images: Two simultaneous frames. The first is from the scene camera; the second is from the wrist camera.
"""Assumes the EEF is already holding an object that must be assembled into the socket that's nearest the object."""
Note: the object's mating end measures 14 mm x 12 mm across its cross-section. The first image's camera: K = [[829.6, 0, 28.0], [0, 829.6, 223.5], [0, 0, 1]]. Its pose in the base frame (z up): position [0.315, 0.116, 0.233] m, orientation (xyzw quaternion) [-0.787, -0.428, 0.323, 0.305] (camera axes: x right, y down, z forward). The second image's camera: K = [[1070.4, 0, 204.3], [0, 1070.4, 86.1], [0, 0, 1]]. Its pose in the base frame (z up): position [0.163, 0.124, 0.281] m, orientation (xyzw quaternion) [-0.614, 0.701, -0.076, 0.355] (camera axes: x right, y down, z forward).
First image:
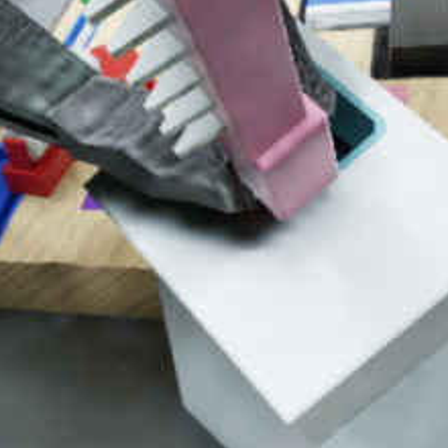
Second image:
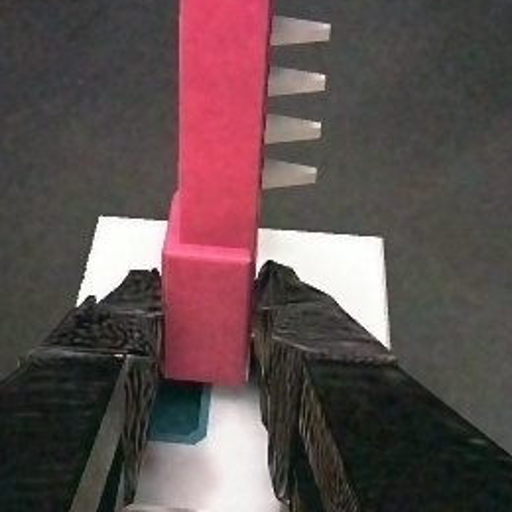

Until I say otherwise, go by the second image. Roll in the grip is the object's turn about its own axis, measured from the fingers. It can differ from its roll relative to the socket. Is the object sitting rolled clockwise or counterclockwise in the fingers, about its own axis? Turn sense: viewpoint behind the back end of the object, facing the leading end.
clockwise
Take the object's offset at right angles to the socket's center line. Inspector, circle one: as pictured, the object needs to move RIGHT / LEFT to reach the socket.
Left
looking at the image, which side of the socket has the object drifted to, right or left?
right
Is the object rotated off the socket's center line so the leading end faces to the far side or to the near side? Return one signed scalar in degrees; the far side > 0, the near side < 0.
-1
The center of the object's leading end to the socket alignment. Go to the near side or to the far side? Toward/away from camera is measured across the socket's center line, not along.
near side
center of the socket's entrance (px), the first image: (304, 125)
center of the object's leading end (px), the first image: (283, 171)
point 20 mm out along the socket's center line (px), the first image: (287, 70)
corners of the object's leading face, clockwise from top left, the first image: (228, 167), (283, 120), (343, 176), (284, 225)
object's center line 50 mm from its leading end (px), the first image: (225, 16)
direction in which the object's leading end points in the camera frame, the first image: [0.40, 0.29, 0.87]
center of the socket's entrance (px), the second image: (148, 380)
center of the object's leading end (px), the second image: (208, 349)
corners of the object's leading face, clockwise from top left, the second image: (173, 311), (253, 318), (246, 391), (160, 382)
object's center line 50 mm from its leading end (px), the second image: (217, 52)
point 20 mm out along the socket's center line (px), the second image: (146, 277)
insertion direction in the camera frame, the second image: [-0.02, 0.83, 0.56]
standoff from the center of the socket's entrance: 0.2 cm
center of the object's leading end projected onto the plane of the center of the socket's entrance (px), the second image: (208, 359)
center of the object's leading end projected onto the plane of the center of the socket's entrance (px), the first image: (285, 176)
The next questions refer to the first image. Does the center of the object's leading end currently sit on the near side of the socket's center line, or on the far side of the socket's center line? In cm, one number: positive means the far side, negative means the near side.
-0.8
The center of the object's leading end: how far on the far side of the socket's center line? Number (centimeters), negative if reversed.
-0.8
